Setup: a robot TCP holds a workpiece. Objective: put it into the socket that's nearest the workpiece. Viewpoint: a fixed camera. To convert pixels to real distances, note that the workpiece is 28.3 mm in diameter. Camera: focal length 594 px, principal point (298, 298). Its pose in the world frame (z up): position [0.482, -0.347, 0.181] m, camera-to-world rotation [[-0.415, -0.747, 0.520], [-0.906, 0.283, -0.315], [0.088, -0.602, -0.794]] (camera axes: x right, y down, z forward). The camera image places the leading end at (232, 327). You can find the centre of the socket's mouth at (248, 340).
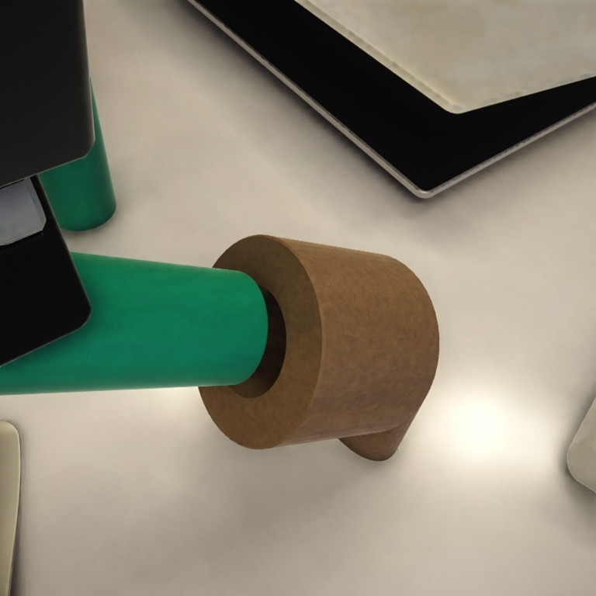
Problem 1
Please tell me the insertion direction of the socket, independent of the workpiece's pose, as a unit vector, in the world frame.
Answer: [0.00, -0.87, -0.50]
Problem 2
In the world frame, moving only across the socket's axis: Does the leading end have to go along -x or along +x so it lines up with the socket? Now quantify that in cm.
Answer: 0.2 cm -x
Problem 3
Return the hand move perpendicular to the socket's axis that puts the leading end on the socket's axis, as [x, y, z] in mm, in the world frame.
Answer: [-2.0, 1.3, -2.2]
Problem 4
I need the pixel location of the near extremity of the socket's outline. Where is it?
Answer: (286, 341)
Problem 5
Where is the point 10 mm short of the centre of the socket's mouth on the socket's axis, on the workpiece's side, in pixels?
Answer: (216, 340)
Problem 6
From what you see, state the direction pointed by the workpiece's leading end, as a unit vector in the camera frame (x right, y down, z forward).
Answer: [0.74, 0.06, 0.67]
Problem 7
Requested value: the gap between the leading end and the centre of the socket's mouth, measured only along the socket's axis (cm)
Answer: 0.6
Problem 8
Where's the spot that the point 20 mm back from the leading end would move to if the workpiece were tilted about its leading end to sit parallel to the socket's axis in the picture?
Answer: (160, 325)
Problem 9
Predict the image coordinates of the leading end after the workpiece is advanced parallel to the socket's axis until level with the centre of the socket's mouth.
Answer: (250, 327)
